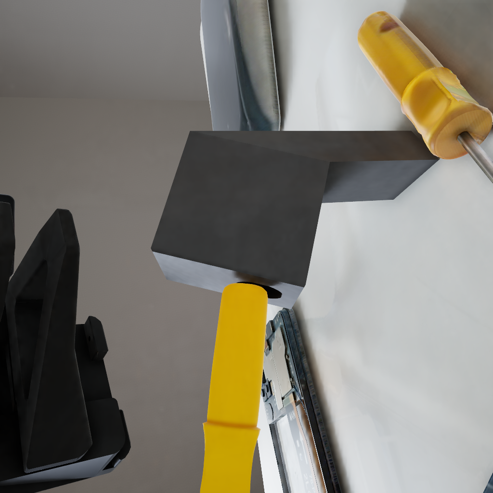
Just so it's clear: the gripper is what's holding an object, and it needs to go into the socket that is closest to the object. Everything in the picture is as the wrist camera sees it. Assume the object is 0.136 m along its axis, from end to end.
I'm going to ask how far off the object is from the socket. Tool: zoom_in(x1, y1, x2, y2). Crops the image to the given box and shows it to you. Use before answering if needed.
zoom_in(110, 223, 380, 493)
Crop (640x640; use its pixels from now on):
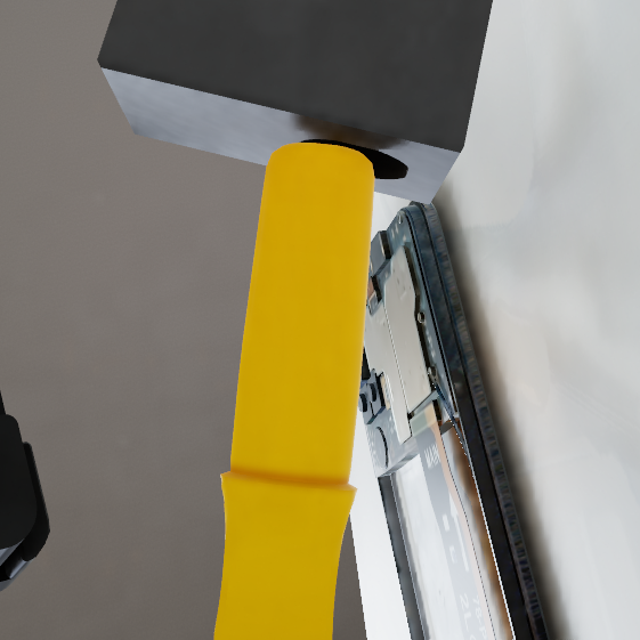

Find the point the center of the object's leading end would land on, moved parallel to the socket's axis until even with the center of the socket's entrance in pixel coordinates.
(326, 134)

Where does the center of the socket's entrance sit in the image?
(352, 160)

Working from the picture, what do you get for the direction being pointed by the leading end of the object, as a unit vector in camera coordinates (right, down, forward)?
[0.10, -0.94, 0.32]

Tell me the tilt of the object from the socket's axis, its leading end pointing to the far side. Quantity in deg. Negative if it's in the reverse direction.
-1.1

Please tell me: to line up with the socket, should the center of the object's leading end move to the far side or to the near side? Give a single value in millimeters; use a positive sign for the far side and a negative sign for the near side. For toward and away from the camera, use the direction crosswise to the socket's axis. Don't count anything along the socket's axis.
7.3

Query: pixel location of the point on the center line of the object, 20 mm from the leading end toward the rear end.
(302, 356)

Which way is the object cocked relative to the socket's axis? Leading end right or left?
Left

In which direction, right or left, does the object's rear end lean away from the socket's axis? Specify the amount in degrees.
7.9° right

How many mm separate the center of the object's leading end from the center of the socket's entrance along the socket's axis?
1.8 mm

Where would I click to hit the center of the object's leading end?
(322, 151)
